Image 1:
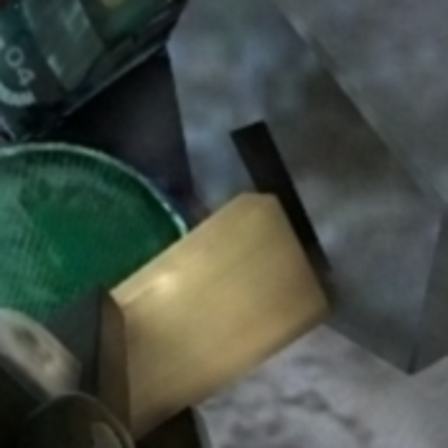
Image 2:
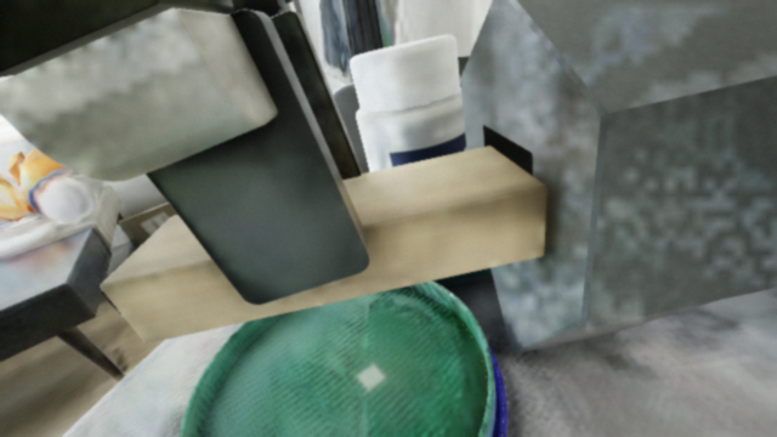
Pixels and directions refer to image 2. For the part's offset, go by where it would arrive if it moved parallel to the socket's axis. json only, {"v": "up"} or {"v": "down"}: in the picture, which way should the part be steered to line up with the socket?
{"v": "up"}

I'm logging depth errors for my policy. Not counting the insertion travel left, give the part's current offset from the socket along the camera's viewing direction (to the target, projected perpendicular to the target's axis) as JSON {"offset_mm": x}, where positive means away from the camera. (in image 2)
{"offset_mm": -7.8}

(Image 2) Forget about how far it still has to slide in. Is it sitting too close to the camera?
Yes

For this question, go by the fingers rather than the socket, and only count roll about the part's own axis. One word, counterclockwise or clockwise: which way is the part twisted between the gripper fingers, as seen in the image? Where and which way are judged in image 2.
counterclockwise
